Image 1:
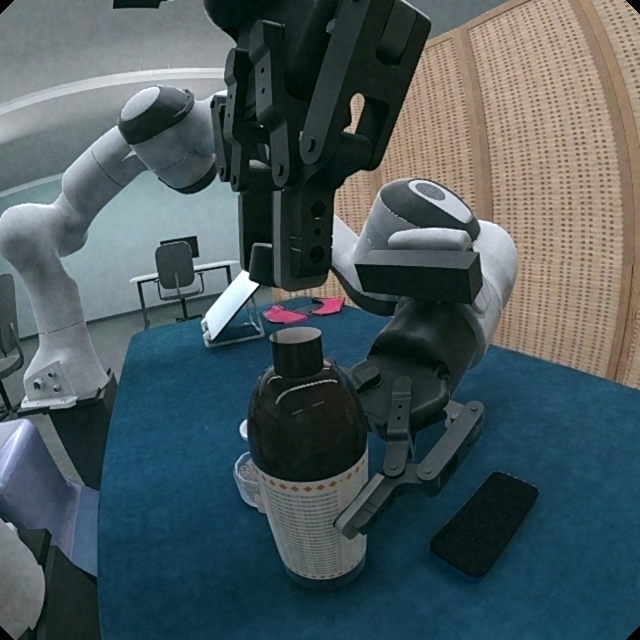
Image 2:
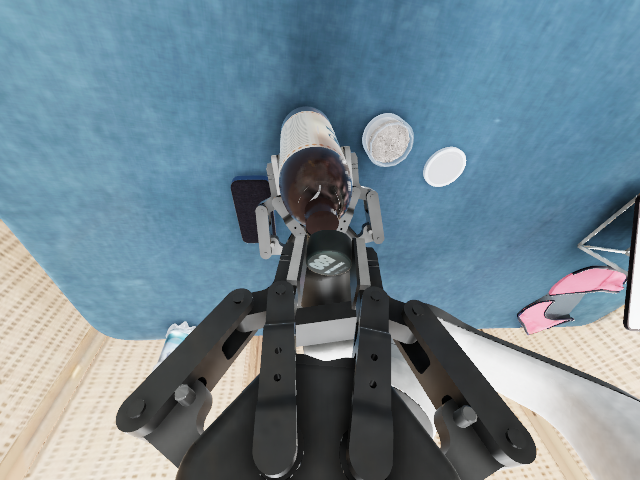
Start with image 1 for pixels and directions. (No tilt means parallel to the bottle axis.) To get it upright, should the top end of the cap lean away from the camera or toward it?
away
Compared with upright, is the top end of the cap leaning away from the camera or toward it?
toward
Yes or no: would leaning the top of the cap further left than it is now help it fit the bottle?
yes
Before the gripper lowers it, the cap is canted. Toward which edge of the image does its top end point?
Right
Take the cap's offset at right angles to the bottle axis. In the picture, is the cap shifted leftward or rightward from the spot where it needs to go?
It's shifted leftward.
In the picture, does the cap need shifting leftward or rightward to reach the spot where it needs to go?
It needs shifting rightward.
